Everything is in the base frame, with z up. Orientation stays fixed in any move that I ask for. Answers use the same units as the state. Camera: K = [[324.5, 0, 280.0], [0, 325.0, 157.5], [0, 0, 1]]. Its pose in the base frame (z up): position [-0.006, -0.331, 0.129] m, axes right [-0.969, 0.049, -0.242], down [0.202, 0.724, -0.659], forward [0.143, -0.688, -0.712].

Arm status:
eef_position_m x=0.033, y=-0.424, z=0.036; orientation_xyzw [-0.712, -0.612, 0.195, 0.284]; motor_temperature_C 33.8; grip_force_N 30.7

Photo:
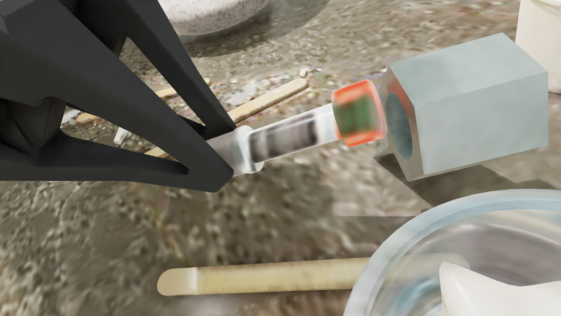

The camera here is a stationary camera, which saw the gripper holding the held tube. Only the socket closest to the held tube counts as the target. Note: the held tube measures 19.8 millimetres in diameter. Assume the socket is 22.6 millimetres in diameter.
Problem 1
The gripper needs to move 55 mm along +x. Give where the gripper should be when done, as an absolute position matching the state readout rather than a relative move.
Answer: x=0.088, y=-0.424, z=0.036

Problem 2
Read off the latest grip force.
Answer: 30.7 N
